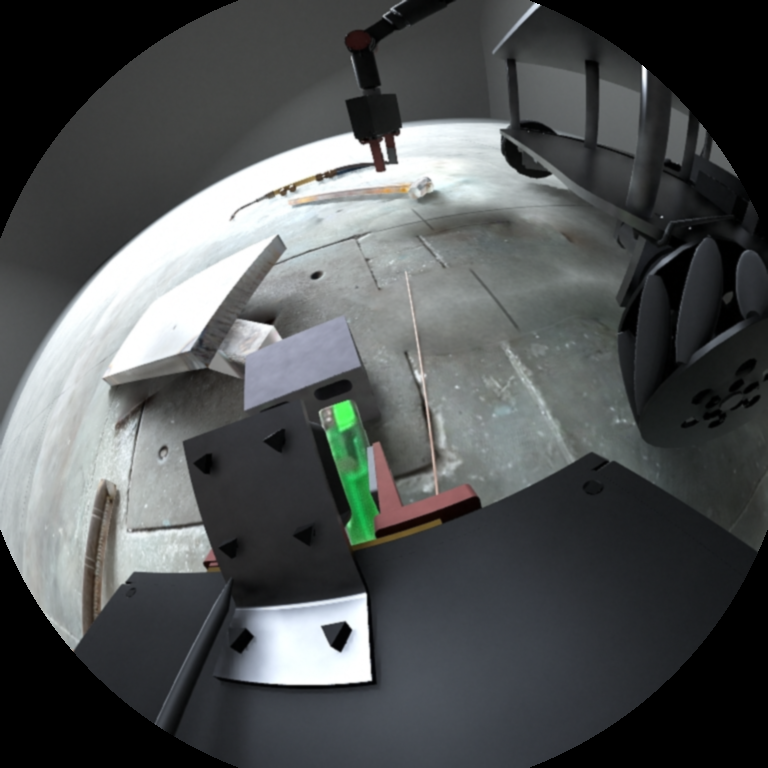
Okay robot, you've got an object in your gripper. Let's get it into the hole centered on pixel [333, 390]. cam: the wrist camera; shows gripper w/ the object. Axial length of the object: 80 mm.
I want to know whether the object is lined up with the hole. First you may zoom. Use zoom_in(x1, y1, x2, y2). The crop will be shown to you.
zoom_in(230, 320, 480, 570)
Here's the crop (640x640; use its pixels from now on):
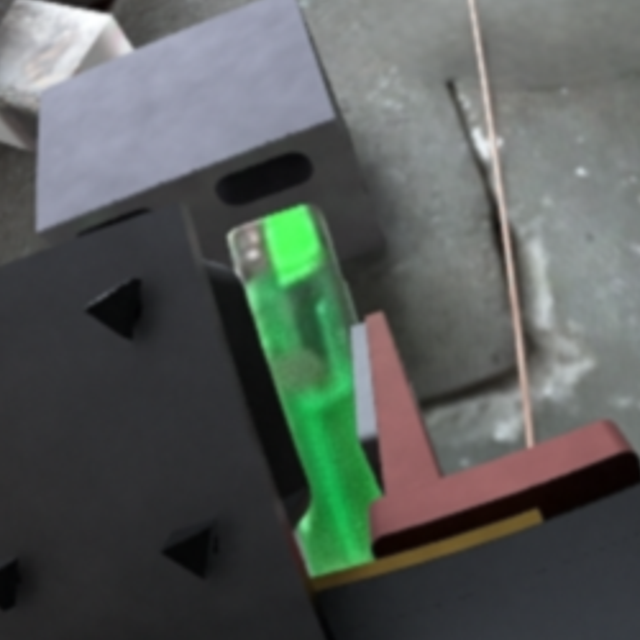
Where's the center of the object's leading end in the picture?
x=275, y=225
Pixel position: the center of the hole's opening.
x=264, y=179
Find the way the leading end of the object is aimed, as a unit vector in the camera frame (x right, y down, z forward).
[-0.30, -0.83, 0.48]
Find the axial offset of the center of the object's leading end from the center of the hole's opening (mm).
25
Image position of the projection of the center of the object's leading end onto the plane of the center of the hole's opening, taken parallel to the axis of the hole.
x=255, y=140
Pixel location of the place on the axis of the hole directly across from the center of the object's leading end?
x=284, y=262
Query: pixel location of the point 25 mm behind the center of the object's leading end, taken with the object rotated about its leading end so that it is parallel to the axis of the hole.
x=300, y=324
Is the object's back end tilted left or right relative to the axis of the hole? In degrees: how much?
0°
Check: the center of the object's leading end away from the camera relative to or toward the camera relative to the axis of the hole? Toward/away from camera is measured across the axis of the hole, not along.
toward
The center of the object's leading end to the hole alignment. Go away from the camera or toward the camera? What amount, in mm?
16 mm away
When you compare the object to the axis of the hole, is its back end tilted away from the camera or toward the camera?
away
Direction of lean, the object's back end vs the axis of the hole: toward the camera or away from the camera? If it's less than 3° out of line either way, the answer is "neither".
away
